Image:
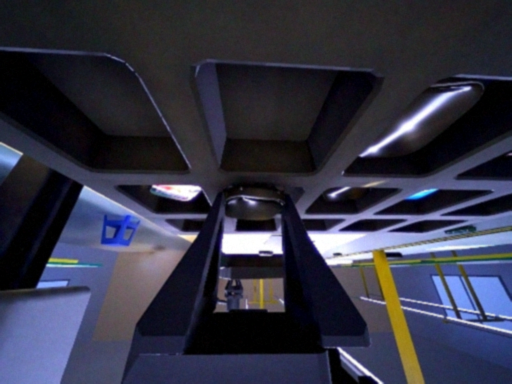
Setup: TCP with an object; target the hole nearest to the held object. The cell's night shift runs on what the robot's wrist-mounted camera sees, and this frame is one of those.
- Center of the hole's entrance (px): (261, 203)
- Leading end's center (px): (252, 196)
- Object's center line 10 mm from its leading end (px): (252, 209)
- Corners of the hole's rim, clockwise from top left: (222, 186), (308, 187), (287, 214), (229, 214)
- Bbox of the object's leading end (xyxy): [226, 181, 285, 207]
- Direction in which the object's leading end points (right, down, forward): [0.02, -0.91, 0.41]
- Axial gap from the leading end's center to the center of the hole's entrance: 2.8 mm
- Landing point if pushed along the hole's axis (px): (252, 193)
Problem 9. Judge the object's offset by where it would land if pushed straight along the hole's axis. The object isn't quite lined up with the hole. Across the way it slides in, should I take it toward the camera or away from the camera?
away
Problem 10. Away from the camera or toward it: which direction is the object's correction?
Away from the camera.
